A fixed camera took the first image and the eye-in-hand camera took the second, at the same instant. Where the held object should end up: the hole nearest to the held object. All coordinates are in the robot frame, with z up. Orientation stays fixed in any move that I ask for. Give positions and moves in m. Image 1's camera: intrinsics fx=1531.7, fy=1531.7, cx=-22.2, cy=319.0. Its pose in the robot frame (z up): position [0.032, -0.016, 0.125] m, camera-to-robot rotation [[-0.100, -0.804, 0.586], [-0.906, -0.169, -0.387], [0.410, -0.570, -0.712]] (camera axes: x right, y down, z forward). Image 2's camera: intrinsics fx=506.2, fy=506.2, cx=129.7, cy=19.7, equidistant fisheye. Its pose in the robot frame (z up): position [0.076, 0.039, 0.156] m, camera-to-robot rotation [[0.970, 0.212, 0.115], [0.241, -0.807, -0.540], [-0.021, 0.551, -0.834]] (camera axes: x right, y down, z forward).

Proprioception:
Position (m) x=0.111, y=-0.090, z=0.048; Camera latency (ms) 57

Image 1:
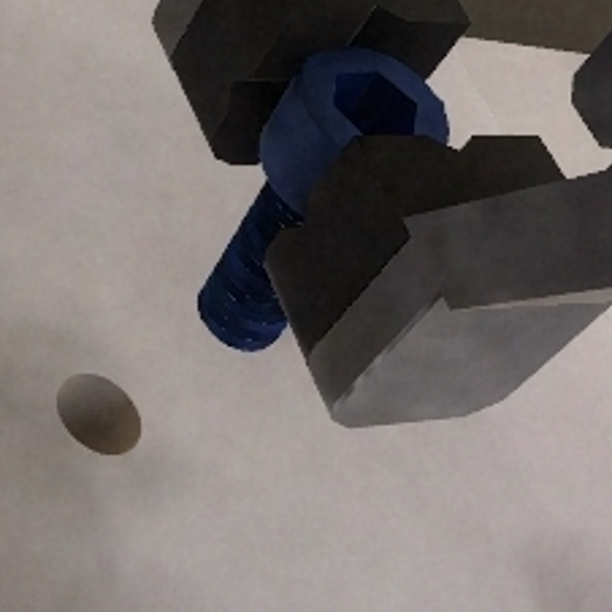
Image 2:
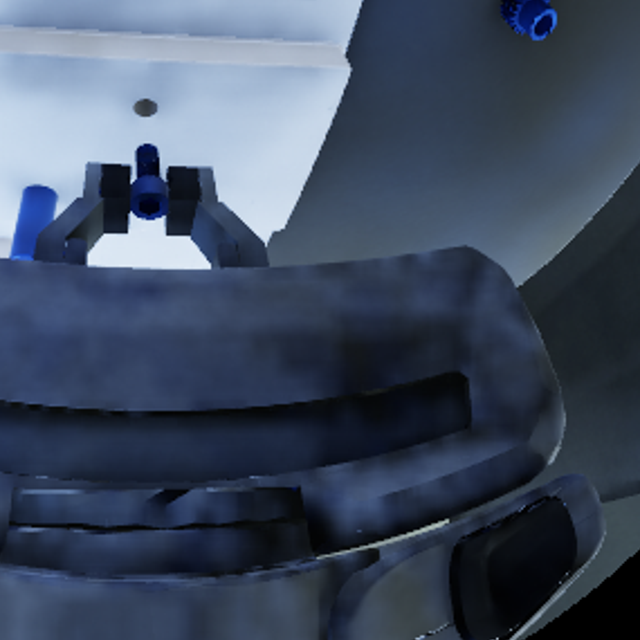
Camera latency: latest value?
57 ms
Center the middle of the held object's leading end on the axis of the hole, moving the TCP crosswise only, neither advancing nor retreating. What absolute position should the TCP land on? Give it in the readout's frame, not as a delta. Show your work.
Now at x=0.111, y=-0.090, z=0.048
Move by x=-0.002, y=0.007, z=0.000
x: 0.111 - 0.002 = 0.109
y: -0.090 + 0.007 = -0.083
z: 0.048 + 0.000 = 0.048
So: x=0.109, y=-0.083, z=0.048
